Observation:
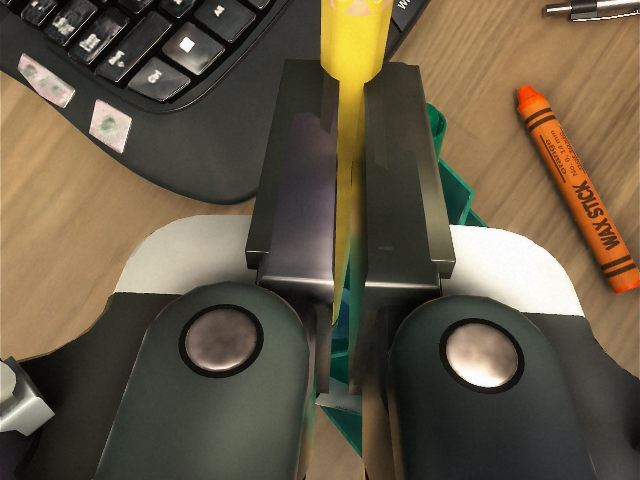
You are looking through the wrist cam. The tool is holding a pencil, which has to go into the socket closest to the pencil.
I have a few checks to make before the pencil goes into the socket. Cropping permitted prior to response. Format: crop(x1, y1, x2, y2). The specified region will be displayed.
crop(300, 270, 400, 370)
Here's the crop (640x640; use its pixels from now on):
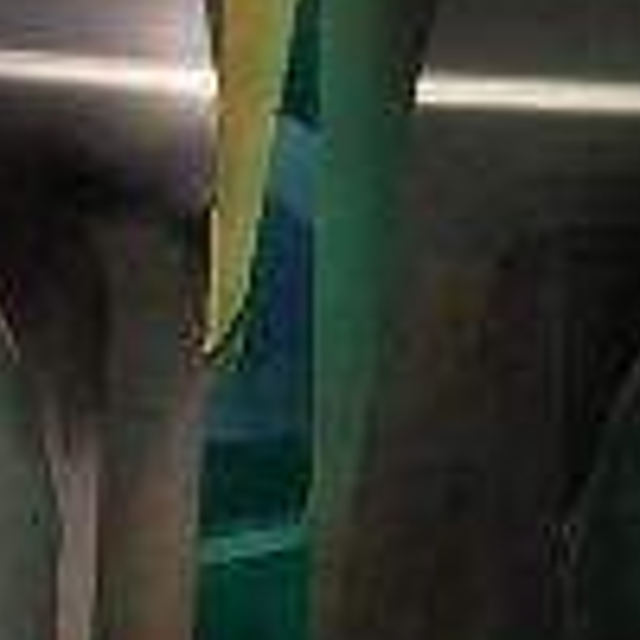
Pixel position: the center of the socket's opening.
[236, 275]
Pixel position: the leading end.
[172, 348]
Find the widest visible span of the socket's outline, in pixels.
179
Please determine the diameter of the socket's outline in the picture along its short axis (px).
174
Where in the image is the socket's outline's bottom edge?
[236, 365]
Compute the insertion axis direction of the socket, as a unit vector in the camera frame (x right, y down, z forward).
[0.16, 0.16, 0.97]
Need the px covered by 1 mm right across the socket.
13.5
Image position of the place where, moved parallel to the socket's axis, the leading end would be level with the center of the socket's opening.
[282, 358]
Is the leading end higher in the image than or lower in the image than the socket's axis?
Lower
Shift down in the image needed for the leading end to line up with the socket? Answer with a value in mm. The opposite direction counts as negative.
-6.0
